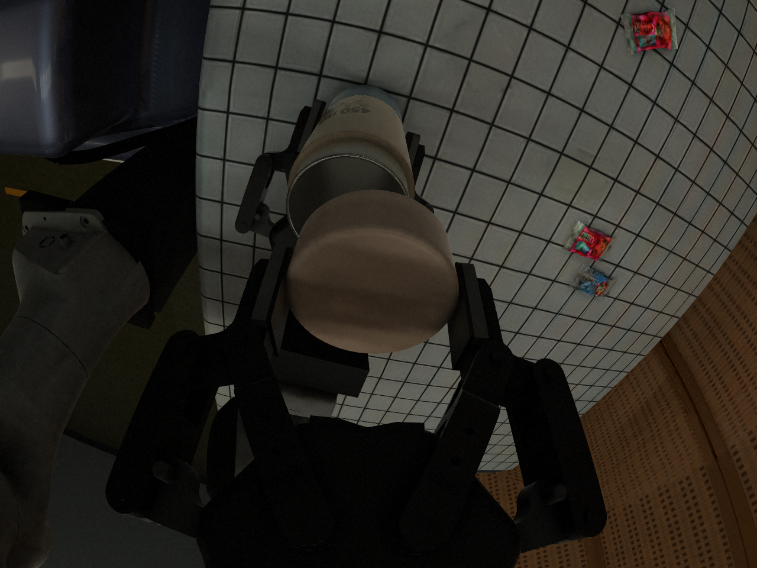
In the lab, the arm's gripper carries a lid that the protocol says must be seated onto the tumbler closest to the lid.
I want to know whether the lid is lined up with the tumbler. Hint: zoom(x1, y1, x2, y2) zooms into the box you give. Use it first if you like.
zoom(150, 70, 490, 410)
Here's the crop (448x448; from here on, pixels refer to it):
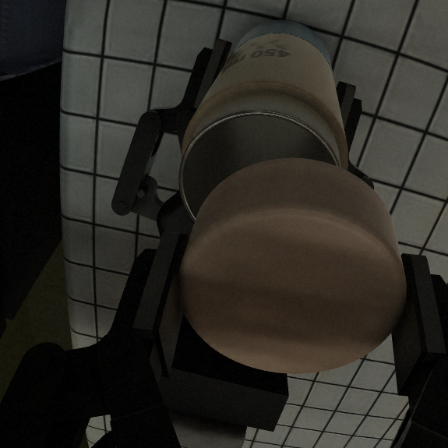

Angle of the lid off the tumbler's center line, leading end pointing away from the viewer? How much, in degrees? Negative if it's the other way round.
-2

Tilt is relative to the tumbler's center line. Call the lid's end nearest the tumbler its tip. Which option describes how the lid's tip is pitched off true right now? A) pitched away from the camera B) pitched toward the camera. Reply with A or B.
B

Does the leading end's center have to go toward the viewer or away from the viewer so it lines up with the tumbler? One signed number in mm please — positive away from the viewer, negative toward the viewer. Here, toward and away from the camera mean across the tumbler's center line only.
-8.1

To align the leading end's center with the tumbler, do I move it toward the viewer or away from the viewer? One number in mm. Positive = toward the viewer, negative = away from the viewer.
+8.1

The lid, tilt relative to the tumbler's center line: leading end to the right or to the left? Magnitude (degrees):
right, 1 degree

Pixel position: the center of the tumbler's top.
(259, 188)

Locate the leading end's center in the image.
(294, 248)

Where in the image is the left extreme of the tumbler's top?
(177, 182)

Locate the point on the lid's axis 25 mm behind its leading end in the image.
(291, 304)

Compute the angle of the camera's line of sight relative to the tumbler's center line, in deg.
29 degrees

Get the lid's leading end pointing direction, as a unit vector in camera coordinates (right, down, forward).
[0.02, -0.66, 0.75]

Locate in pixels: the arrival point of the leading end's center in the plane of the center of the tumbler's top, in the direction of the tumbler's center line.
(295, 211)

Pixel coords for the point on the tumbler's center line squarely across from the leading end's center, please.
(253, 223)

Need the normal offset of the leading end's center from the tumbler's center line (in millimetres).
15.3 mm
